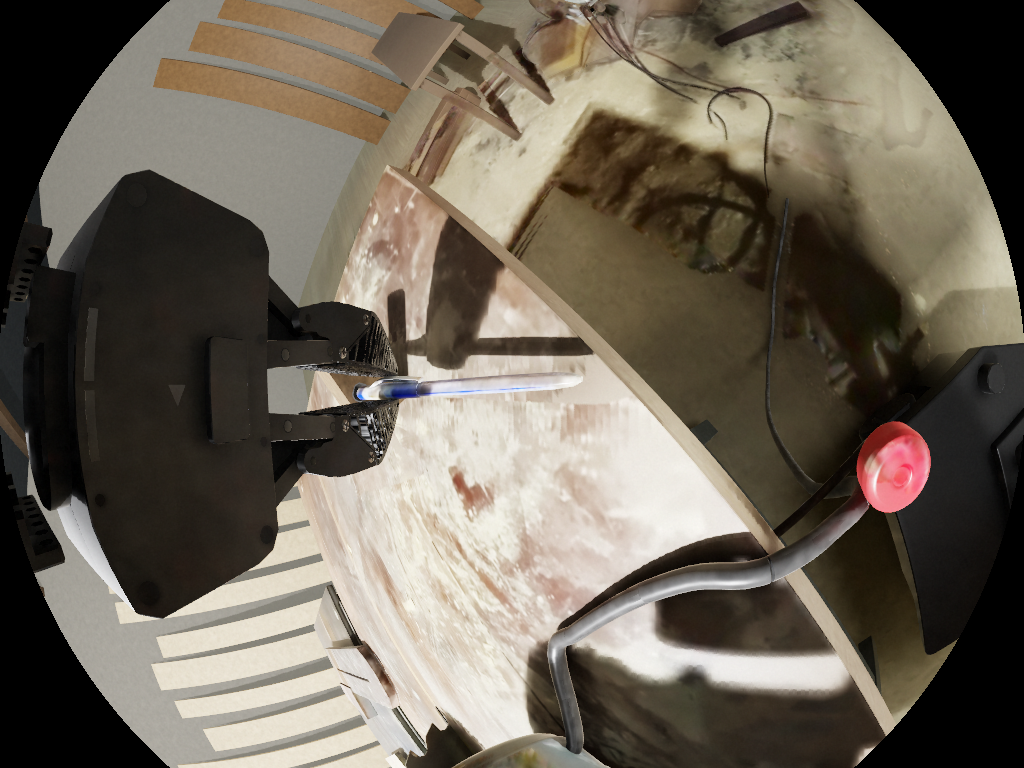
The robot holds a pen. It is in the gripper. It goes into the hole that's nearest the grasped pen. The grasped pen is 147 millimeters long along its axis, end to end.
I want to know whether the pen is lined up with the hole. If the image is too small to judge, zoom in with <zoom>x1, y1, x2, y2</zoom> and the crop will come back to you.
<zoom>320, 340, 420, 440</zoom>
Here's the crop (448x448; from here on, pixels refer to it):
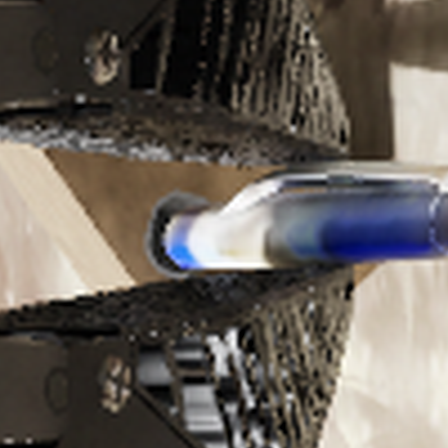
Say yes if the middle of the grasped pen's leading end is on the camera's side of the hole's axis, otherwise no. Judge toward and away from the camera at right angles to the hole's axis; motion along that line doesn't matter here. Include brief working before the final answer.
Leading end at (184, 236), hole at (185, 236)
Gap along the axis ≈ 2.4 mm
Pushed straight in, it lands at (178, 236)
Its miss has a component of 6.8 px towards the camera
Scale that way ≈ 6.26 px/mm
Offset = 6.8 / 6.26 = 1.1 mm
Answer: yes
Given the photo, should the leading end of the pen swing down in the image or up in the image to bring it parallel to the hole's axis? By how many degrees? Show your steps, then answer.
Leading end at (184, 236)
50 mm back along its center line: (404, 224)
If it were straight, that would be at (350, 231)
The difference has a component of 5.1 px up in the image
At about 8.55 px/mm, that's 5.1 / 8.55 = 0.6 mm
Its rear end leans asin(0.6 / 50) = 1° that way, so its leading end points down in the image
Answer: up, 1°
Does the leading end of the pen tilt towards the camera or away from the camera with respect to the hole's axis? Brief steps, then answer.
Leading end at (184, 236)
50 mm back along its center line: (404, 224)
If it were straight, that would be at (350, 231)
The difference has a component of 56.3 px away from the camera
At about 7.3 px/mm, that's 56.3 / 7.3 = 7.7 mm
Its rear end leans asin(7.7 / 50) = 9° that way, so its leading end points towards the camera
Answer: towards
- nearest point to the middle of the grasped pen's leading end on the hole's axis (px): (191, 236)
